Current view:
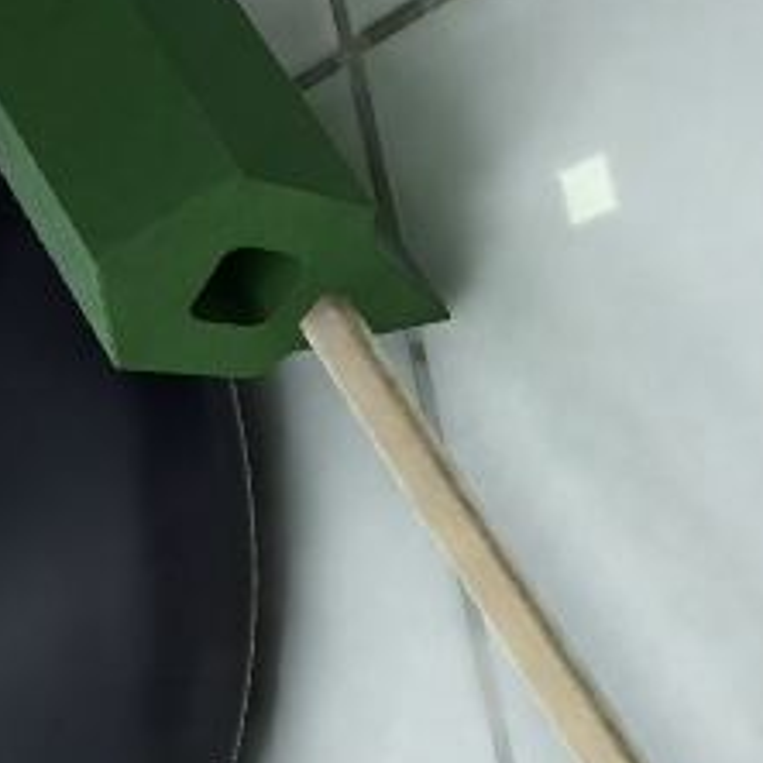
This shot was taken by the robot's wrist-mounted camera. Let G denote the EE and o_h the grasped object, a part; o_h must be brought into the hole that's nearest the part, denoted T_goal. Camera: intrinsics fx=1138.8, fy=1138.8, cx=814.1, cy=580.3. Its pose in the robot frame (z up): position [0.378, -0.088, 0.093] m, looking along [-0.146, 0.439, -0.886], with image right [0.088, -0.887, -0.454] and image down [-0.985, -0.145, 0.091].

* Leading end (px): [325, 313]
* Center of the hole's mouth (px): [248, 287]
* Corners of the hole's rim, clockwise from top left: [232, 242], [312, 257], [262, 328], [182, 319]
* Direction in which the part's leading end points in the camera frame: [-0.57, -0.79, 0.21]
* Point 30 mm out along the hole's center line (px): [389, 513]

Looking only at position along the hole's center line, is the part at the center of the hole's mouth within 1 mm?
No
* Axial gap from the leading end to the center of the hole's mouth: 4.4 mm
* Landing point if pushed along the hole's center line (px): [306, 283]
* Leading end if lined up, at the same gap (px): [268, 319]
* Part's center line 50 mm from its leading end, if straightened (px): [569, 693]

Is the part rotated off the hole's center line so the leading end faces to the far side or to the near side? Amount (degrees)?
0°

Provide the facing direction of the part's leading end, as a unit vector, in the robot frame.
[0.70, 0.71, 0.00]

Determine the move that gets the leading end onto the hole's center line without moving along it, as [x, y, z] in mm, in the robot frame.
[-1.3, 1.3, 6.0]

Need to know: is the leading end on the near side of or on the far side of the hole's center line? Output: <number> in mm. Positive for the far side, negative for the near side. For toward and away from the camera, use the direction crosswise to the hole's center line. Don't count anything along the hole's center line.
3.4

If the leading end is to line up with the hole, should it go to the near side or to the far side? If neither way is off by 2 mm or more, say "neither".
Near side

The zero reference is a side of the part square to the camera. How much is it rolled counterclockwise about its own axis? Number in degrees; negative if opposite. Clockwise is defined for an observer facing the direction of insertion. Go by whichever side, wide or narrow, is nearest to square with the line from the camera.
32

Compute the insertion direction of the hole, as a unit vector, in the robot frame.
[0.70, 0.71, 0.00]

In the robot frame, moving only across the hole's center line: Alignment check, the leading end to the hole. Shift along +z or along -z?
+z

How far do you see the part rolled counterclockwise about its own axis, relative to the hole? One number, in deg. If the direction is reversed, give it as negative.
-6
